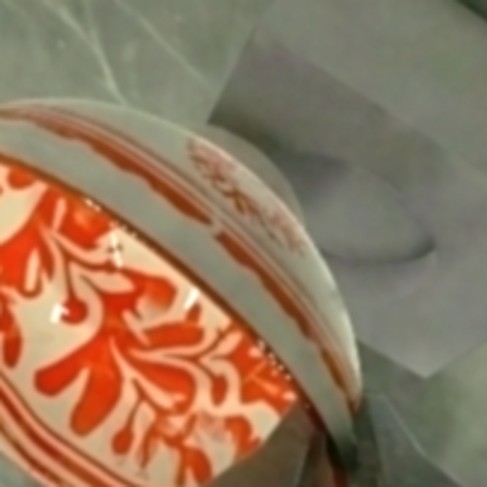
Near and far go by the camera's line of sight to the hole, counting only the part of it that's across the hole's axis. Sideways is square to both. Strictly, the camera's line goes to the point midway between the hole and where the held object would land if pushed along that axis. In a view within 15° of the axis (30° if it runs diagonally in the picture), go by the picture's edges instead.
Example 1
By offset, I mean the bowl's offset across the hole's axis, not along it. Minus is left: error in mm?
-27.9 mm
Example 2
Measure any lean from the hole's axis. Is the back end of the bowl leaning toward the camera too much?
Yes
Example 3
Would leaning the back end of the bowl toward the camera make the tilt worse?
Yes
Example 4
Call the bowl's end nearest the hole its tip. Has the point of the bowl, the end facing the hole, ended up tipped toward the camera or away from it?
Away from it
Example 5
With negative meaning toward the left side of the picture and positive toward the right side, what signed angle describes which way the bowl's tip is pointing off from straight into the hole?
+4.6°
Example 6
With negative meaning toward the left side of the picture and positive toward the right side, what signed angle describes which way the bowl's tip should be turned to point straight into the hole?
-4.6°
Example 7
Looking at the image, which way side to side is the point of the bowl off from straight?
Right
